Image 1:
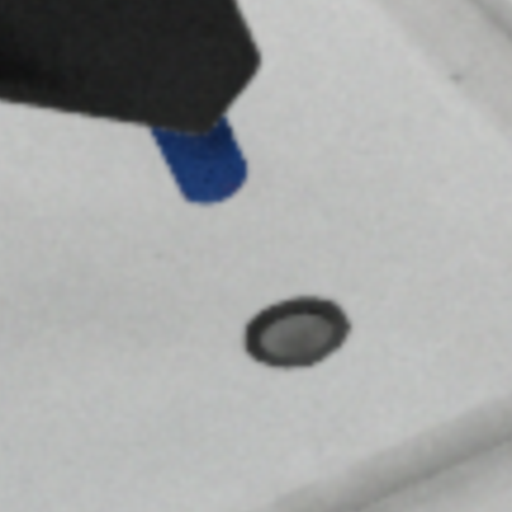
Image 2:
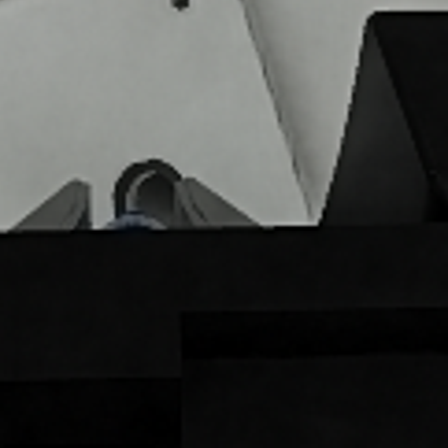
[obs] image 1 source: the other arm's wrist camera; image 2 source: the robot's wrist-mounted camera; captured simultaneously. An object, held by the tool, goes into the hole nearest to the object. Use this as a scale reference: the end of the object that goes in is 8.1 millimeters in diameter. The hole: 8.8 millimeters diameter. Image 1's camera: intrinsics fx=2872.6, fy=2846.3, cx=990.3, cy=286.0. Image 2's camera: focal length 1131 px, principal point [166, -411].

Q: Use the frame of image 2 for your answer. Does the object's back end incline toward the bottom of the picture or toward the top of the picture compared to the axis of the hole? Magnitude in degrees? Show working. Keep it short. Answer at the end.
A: Leading end at [131, 242]
10 mm back along its center line: [131, 253]
If it were straight, that would be at [119, 244]
The difference has a component of 9.0 px toward the bottom of the picture
At about 8.52 px/mm, that's 9.0 / 8.52 = 1.1 mm
Its back end leans asin(1.1 / 10) = 6° that way, so its leading end points toward the top of the picture
Answer: 6° down
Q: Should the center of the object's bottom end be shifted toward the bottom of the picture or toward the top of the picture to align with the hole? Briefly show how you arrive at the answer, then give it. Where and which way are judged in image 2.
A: Leading end at [131, 242], hole at [150, 201]
Gap along the axis ≈ 26.2 mm
Pushed straight in, it lands at [159, 236]
Its miss has a component of 34.3 px toward the bottom of the picture
Scale that way ≈ 6.93 px/mm
Offset = 34.3 / 6.93 = 4.9 mm
Answer: Up
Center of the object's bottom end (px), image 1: [213, 178]
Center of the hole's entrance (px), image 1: [296, 332]
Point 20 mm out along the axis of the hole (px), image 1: [265, 204]
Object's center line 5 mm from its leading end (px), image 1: [201, 149]
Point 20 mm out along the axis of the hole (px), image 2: [130, 202]
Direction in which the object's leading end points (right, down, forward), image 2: [-0.03, 0.38, 0.93]
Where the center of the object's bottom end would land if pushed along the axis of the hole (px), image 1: [256, 348]
